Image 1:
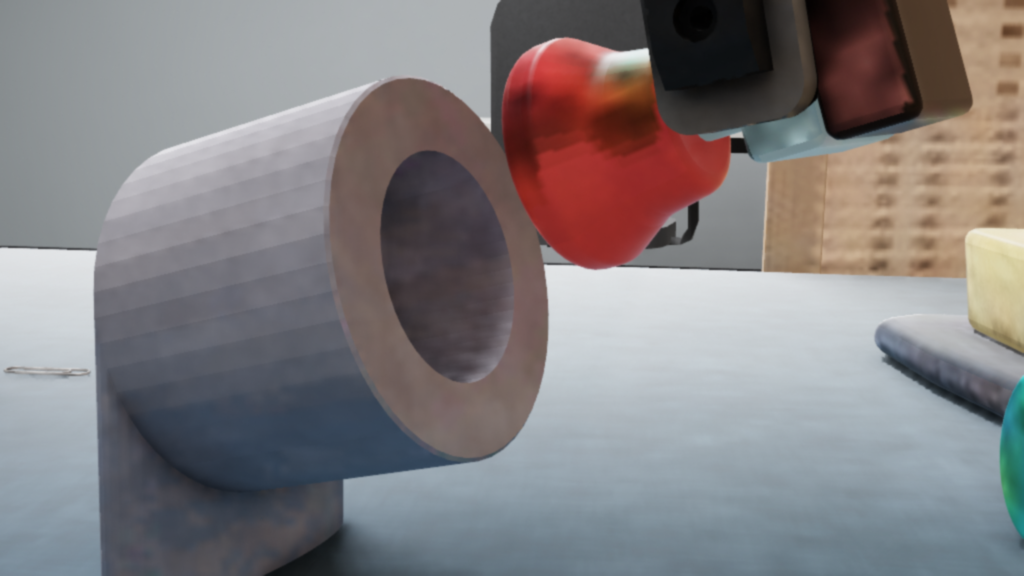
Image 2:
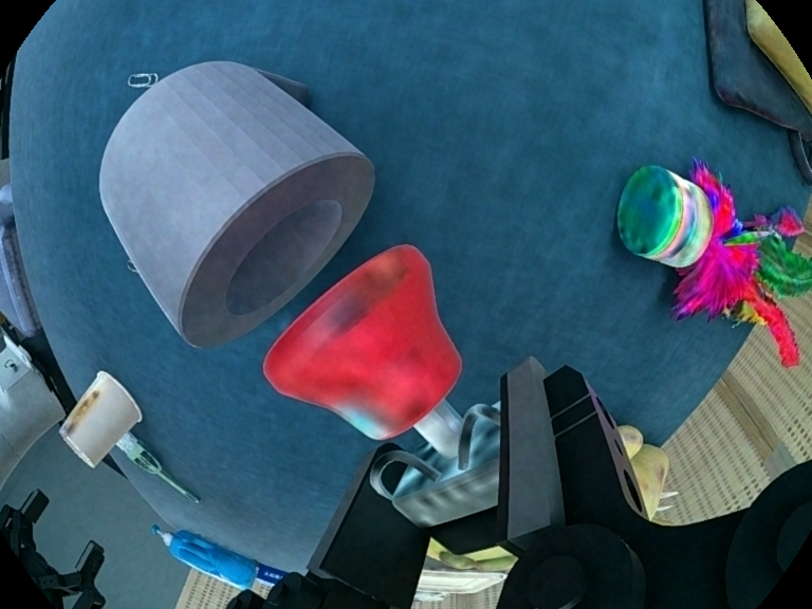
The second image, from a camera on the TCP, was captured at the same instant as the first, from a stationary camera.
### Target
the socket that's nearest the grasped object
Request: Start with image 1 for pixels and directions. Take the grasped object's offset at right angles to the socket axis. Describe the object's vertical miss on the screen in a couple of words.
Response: Too far up

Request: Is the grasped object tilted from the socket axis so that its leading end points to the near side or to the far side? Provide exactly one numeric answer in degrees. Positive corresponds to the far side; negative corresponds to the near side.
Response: 4

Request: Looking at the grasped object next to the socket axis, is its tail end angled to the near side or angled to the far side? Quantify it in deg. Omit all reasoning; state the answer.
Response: 4° to the near side

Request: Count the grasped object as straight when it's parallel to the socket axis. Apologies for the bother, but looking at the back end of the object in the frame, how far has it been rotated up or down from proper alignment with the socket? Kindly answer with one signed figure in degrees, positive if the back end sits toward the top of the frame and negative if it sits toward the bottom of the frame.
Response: +3°

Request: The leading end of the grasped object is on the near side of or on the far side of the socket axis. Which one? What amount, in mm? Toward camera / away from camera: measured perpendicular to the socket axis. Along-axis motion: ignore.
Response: 10.7 mm to the far side

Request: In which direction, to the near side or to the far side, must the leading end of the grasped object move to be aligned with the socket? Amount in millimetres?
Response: 10.7 mm to the near side
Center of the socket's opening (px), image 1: [452, 265]
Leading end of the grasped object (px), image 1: [565, 160]
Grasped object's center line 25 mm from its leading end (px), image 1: [694, 118]
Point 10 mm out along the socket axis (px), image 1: [501, 254]
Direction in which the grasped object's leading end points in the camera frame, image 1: [-0.80, 0.21, 0.56]
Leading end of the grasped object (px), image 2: [335, 305]
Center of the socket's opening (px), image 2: [286, 260]
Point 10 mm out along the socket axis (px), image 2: [311, 286]
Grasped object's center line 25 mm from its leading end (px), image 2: [416, 398]
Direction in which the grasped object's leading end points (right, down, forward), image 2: [-0.65, -0.76, 0.01]
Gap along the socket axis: 20.7 mm
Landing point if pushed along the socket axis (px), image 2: [270, 238]
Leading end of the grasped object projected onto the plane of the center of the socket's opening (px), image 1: [465, 186]

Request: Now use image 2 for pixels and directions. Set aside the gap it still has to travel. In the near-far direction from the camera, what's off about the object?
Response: It's too near the camera.

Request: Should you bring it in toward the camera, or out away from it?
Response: Out away from it
